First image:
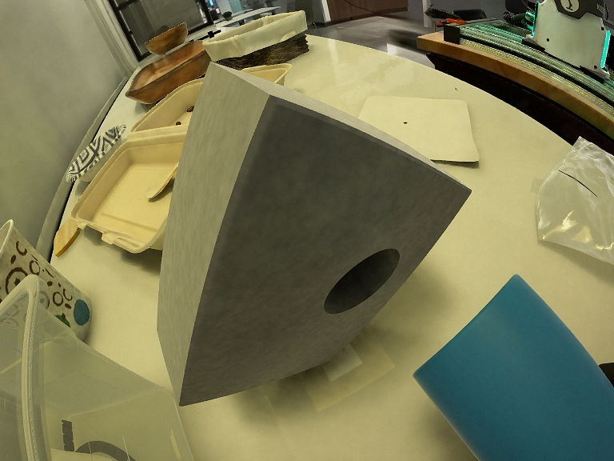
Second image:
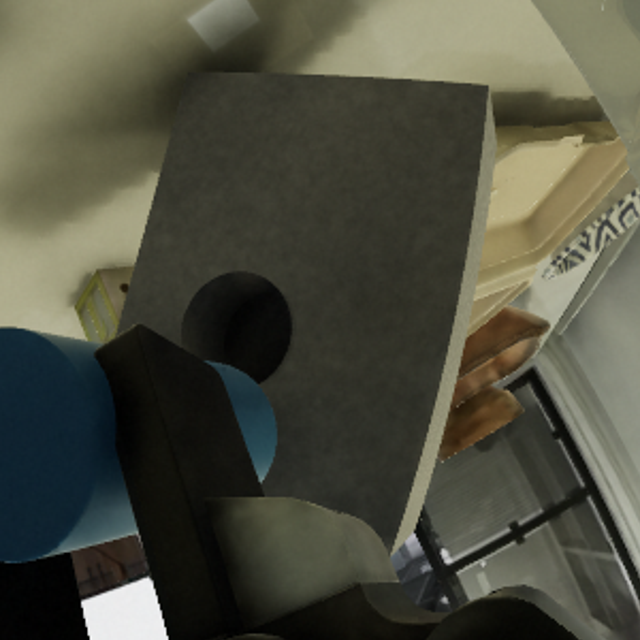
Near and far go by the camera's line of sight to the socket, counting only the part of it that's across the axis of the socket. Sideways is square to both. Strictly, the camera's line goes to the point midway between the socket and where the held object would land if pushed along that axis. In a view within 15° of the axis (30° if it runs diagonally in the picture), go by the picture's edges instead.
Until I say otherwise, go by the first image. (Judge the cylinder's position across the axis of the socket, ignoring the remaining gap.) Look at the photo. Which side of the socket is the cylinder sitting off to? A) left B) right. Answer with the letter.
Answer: B
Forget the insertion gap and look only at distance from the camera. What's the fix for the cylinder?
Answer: Move it away from the camera.
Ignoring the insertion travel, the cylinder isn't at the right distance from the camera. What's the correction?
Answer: Move it farther from the camera.
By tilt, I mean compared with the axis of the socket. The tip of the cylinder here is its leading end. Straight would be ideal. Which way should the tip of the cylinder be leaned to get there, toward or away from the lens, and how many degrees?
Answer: Toward the lens, 2°
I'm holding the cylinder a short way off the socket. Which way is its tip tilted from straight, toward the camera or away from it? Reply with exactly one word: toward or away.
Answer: away
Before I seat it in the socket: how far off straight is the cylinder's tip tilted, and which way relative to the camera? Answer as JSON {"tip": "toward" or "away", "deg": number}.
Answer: {"tip": "away", "deg": 2}
